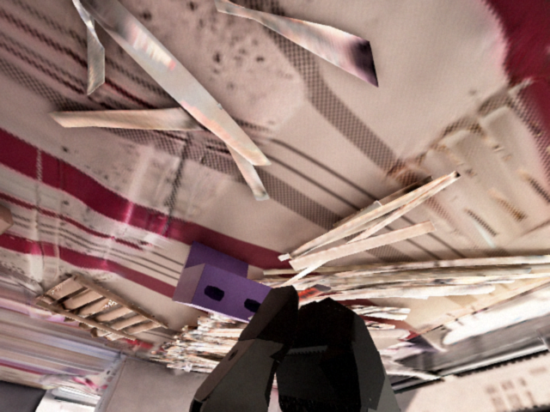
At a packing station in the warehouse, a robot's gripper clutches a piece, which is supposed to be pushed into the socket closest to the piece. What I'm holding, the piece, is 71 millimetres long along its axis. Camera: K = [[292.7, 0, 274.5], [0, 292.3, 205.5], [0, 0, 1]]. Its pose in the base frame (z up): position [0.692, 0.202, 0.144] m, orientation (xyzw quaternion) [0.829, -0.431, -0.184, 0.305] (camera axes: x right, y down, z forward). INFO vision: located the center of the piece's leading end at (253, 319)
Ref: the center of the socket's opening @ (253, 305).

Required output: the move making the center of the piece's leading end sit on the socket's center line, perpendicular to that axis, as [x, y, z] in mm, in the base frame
[3.1, 2.5, -6.2]

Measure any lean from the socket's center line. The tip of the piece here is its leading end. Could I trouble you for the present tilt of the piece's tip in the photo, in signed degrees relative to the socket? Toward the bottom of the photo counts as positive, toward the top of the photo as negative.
+13°

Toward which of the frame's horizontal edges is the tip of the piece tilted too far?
Toward the bottom edge

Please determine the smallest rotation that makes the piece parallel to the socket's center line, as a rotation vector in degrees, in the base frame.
[4, -12, -7]

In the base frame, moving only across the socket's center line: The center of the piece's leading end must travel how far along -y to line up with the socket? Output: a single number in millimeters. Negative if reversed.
-3

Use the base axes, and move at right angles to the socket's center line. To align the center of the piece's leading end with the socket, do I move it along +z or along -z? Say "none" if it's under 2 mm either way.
-z

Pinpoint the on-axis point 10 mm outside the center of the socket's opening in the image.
(260, 306)

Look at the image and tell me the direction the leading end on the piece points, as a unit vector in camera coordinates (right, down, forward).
[-0.42, 0.48, 0.77]

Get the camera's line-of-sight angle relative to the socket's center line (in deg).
25°

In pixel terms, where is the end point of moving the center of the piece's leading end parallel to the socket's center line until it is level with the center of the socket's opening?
(252, 319)

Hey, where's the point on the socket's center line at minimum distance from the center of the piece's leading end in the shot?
(253, 305)

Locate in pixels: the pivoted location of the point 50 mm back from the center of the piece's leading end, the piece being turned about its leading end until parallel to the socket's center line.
(304, 330)
